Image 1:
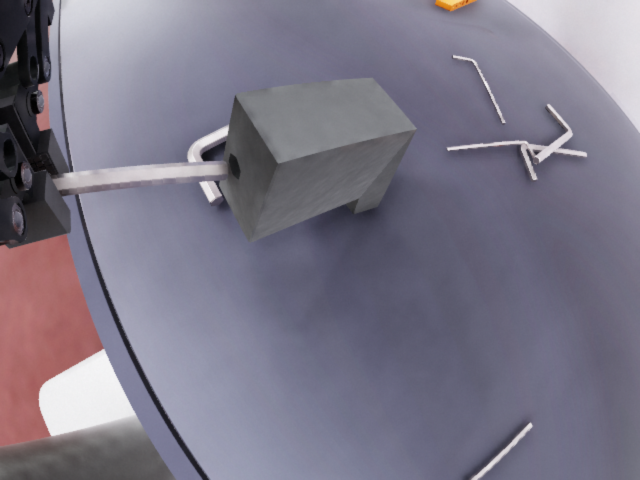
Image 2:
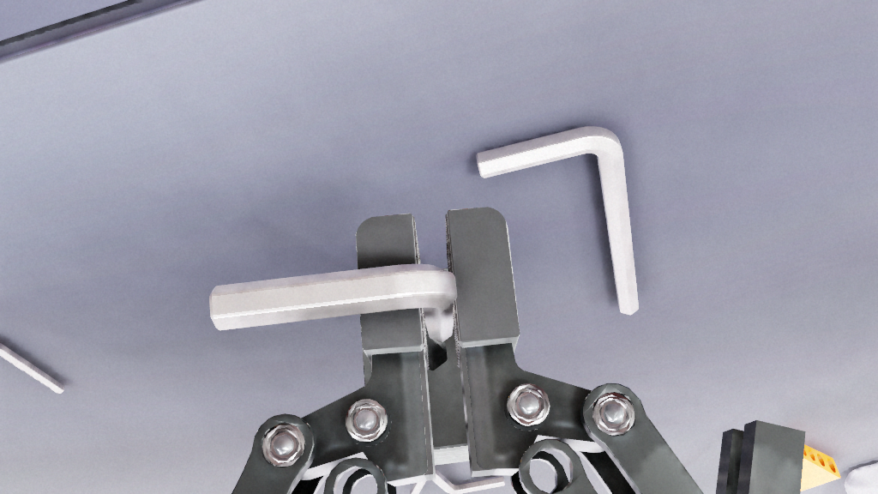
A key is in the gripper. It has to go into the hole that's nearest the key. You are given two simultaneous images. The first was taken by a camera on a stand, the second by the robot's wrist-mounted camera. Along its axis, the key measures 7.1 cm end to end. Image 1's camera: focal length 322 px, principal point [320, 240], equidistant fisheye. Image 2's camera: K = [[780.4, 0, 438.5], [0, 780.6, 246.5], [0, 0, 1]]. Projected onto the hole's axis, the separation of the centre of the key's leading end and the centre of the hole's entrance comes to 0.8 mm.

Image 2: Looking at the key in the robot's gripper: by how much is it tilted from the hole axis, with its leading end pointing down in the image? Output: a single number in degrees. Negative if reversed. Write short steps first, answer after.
Leading end at [439, 329]
50 mm back along its center line: [438, 301]
If it were straight, that would be at [370, 259]
The difference has a component of 43.5 px down in the image
At about 6.63 px/mm, that's 43.5 / 6.63 = 6.6 mm
Its rear end leans asin(6.6 / 50) = 8° that way, so its leading end points up in the image
Answer: -8
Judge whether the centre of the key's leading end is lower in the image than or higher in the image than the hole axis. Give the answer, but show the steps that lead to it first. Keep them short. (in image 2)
Leading end at [439, 329], hole at [431, 353]
Gap along the axis ≈ 0.8 mm
Pushed straight in, it lands at [440, 330]
Its miss has a component of 22.5 px up in the image
Scale that way ≈ 4.78 px/mm
Offset = 22.5 / 4.78 = 4.7 mm
Answer: higher
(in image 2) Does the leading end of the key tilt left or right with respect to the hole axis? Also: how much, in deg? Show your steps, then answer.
Leading end at [439, 329]
50 mm back along its center line: [438, 301]
If it were straight, that would be at [370, 259]
The difference has a component of 66.3 px right
At about 6.69 px/mm, that's 66.3 / 6.69 = 9.9 mm
Its rear end leans asin(9.9 / 50) = 11° that way, so its leading end points left
Answer: left, 11 degrees
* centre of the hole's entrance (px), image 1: [234, 166]
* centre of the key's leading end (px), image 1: [226, 170]
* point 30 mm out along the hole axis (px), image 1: [122, 205]
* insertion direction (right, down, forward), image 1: [0.79, -0.36, 0.50]
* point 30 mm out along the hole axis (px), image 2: [393, 321]
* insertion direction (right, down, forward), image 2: [0.21, 0.31, 0.93]
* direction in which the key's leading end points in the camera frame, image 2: [0.01, 0.19, 0.98]
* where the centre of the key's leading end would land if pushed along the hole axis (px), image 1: [228, 169]
